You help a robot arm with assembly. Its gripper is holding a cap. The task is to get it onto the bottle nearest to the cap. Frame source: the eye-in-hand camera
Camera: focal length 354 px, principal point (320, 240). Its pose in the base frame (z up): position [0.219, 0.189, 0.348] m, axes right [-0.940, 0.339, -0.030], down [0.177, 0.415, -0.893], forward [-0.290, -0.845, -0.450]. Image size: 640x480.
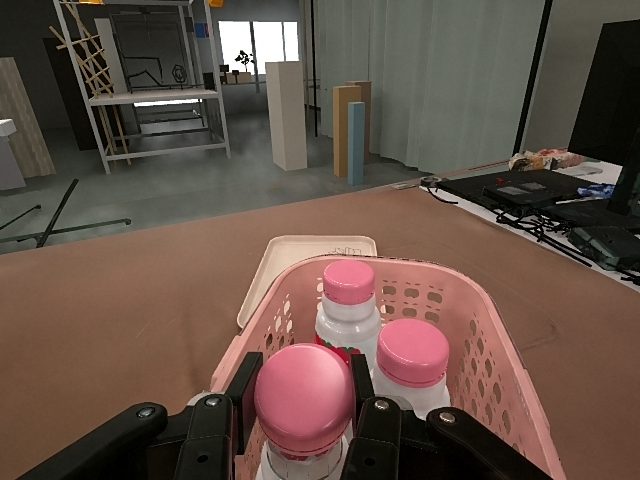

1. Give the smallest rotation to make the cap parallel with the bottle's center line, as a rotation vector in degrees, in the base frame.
[13, -4, 0]
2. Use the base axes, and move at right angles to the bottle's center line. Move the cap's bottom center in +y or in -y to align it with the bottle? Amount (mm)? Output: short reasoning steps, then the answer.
Move right ≈ -1.5 mm, along [-0.97, 0.24, 0.00]
Move away from the camera ≈ 1.6 mm, along [-0.24, -0.97, 0.00]
y: -1.5 × 0.24 + 1.6 × -0.97 = -1.9 mm
Answer: -y, 1.9 mm
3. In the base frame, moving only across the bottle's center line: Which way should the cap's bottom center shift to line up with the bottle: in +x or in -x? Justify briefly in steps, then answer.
Move right ≈ -1.5 mm, along [-0.97, 0.24, 0.00]
Move away from the camera ≈ 1.6 mm, along [-0.24, -0.97, 0.00]
x: -1.5 × -0.97 + 1.6 × -0.24 = 1.1 mm
Answer: +x
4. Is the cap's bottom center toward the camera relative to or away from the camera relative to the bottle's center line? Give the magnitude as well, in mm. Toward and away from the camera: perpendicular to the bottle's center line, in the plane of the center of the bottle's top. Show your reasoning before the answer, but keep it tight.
Bottom at (305, 403), bottle at (303, 425)
Gap along the axis ≈ 16.5 mm
Pushed straight on, it lands at (306, 428)
Its miss has a component of 3.3 px toward the camera
Scale that way ≈ 2.06 px/mm
Offset = 3.3 / 2.06 = 1.6 mm
Answer: Toward, 1.6 mm
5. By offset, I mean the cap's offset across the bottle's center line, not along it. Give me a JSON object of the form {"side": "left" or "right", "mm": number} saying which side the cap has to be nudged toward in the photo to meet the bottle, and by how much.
{"side": "left", "mm": 1.5}
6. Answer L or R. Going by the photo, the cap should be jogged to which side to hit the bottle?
L
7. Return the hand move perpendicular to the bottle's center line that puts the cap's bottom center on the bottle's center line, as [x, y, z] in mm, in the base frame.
[1.1, -1.9, 0.0]
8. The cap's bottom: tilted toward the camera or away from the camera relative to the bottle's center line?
Away
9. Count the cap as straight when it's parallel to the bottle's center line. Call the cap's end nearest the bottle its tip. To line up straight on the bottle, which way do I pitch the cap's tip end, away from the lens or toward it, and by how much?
Toward the lens, 14°
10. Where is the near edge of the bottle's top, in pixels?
(305, 464)
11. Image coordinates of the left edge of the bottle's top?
(264, 430)
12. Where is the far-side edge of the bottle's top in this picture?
(301, 393)
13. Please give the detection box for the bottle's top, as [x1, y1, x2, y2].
[264, 394, 341, 464]
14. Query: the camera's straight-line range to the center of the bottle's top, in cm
17.9 cm
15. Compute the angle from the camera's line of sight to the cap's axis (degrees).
25°
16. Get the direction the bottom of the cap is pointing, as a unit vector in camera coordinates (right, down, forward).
[0.01, 0.76, 0.65]
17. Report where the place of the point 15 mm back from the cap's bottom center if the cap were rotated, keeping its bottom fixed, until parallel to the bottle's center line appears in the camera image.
(303, 377)
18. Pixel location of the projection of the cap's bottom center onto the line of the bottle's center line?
(301, 400)
